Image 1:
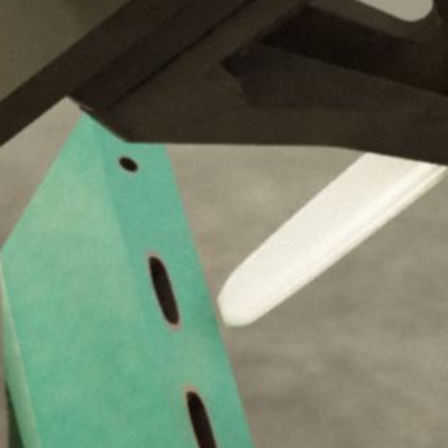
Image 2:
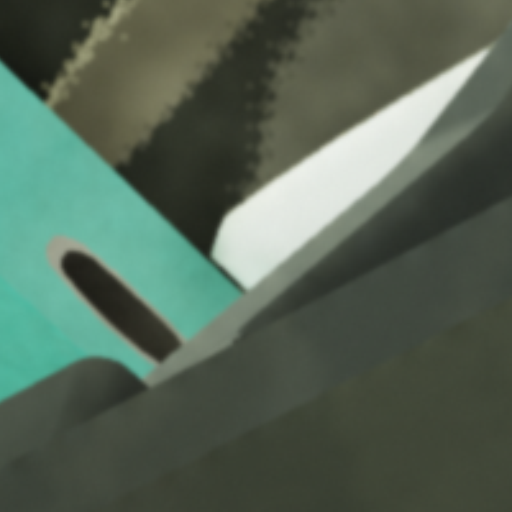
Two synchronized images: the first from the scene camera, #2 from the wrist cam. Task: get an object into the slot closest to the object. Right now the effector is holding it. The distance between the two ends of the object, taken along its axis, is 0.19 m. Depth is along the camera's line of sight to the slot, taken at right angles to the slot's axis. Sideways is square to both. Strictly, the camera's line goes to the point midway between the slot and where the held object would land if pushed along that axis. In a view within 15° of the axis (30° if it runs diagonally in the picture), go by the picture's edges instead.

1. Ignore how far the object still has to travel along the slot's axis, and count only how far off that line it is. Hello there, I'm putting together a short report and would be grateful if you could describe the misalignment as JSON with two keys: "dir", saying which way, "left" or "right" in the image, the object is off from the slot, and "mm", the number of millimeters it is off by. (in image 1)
{"dir": "right", "mm": 10.1}
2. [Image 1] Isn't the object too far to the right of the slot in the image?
Yes
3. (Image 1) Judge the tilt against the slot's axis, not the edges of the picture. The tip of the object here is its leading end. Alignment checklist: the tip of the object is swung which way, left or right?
left
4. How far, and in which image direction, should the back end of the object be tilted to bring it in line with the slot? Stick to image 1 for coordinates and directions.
16° to the left
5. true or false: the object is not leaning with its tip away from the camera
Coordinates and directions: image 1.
true
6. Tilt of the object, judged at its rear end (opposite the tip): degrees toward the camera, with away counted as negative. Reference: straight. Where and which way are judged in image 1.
-14°
